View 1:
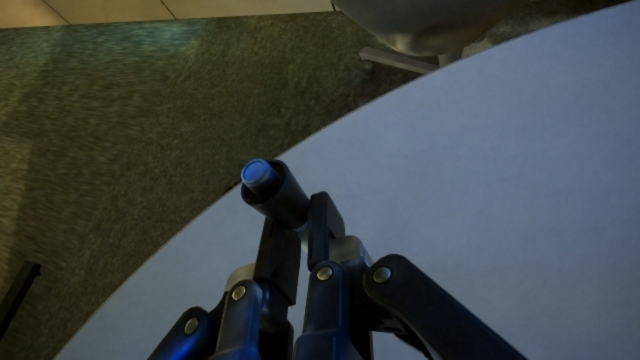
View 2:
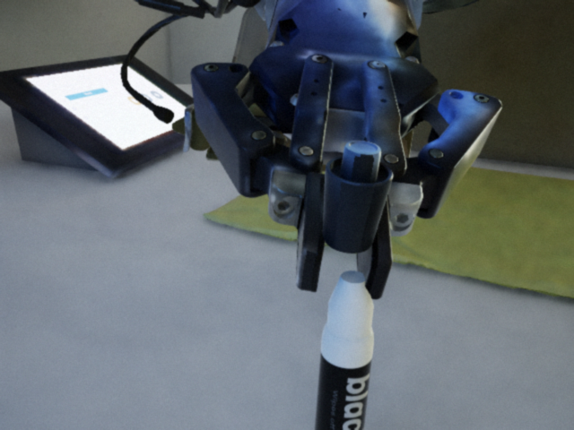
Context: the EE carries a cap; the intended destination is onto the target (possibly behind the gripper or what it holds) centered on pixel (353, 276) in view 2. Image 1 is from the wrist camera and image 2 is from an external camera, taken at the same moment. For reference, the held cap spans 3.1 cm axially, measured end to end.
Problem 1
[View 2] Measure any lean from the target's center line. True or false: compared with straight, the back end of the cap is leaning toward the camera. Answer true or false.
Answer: true
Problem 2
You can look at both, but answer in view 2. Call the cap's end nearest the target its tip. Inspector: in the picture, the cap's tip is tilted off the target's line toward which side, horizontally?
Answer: Left
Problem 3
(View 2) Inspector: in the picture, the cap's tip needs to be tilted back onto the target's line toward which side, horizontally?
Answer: Right
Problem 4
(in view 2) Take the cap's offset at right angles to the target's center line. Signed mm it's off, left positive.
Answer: 3.0 mm
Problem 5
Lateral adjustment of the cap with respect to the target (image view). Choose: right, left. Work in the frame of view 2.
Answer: Right
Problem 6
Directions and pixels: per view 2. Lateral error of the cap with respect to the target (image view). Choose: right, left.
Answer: Left
